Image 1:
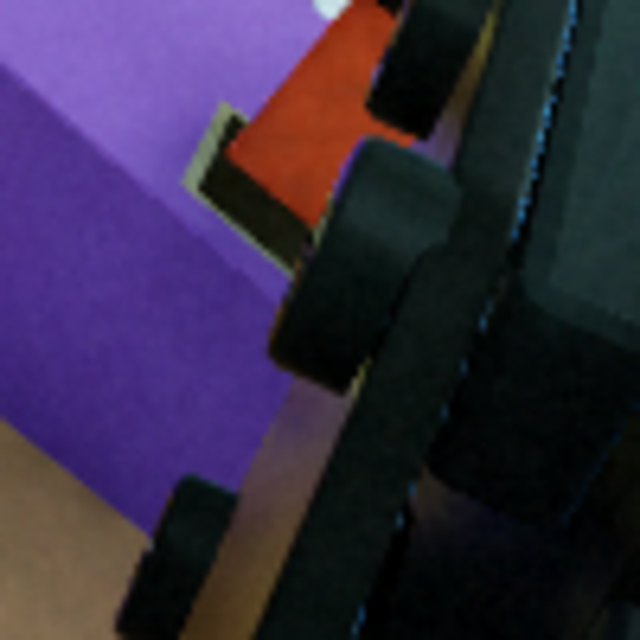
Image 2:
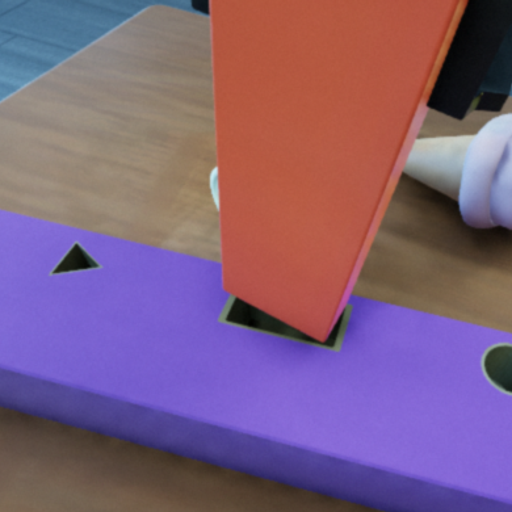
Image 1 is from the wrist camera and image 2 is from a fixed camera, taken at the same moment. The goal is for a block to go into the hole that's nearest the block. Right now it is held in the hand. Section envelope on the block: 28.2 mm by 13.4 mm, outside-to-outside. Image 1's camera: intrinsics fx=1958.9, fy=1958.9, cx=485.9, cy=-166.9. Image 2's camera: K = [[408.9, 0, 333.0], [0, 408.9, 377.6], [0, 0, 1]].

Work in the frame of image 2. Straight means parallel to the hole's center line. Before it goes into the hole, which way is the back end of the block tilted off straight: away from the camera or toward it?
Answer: The back end is tilted 5° toward the camera.
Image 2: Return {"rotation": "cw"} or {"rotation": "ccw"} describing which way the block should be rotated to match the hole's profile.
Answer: {"rotation": "ccw"}
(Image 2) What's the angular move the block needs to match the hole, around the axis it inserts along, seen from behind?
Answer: 11 degrees counterclockwise
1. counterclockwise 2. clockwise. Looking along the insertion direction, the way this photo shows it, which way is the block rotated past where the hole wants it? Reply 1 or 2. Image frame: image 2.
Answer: 2
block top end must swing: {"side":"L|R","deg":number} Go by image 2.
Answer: {"side":"L","deg":8}
